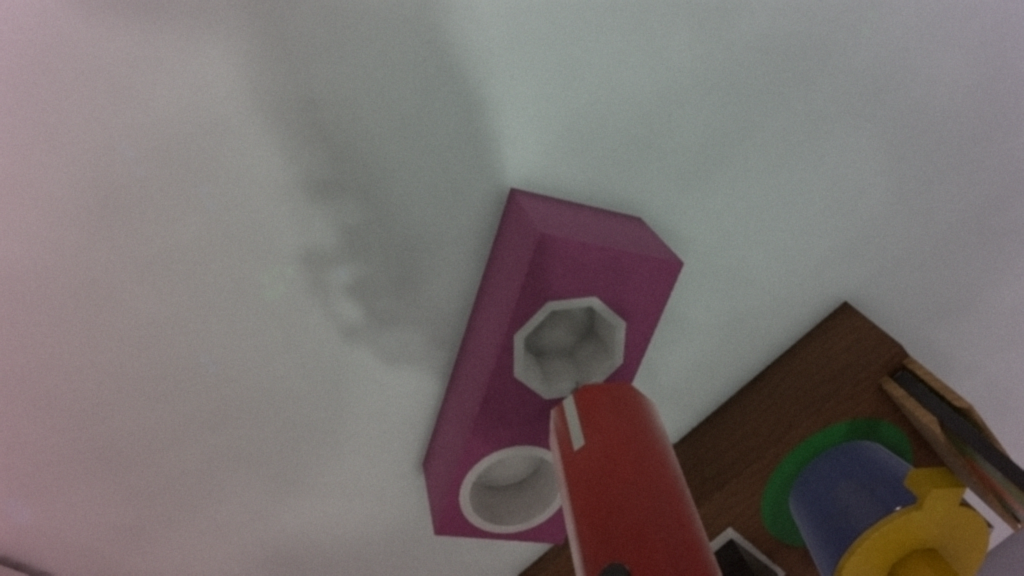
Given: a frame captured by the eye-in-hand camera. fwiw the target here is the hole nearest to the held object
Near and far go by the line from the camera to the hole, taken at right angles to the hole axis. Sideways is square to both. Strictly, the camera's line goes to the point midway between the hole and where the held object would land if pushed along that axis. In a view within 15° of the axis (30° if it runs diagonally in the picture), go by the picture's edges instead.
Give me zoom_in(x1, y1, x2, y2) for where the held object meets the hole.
zoom_in(430, 196, 810, 576)
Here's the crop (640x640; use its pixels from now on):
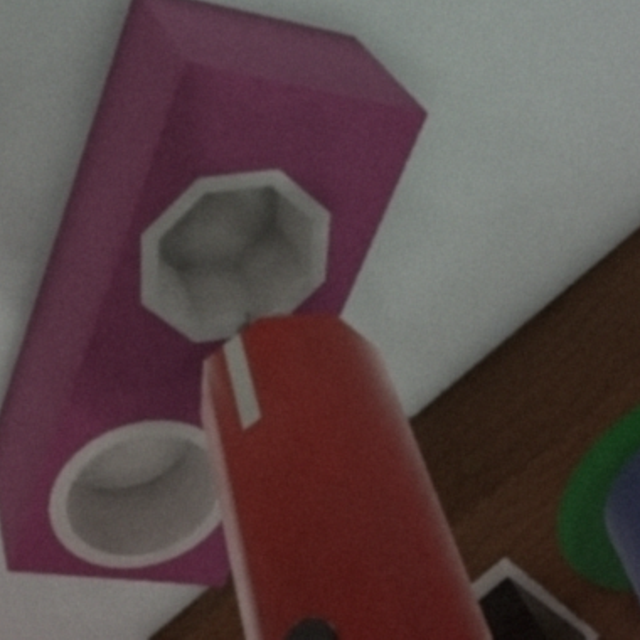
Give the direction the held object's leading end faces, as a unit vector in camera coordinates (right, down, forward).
[-0.10, -0.55, 0.83]
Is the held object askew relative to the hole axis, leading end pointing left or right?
Right
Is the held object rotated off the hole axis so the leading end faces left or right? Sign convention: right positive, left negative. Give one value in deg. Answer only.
8.1
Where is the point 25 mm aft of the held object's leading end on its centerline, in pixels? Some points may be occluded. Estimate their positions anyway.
(300, 419)
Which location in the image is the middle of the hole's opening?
(235, 258)
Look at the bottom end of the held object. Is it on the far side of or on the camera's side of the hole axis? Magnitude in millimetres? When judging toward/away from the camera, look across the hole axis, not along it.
3.0 mm to the far side
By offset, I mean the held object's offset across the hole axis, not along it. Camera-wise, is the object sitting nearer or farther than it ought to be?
farther
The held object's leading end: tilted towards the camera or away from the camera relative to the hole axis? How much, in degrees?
2.4° towards
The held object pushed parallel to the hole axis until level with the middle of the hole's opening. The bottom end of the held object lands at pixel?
(241, 268)
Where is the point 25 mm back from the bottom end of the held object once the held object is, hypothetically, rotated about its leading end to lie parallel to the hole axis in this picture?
(315, 407)
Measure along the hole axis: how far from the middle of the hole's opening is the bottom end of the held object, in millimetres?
23.6 mm
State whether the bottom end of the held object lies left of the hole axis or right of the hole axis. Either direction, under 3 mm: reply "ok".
ok
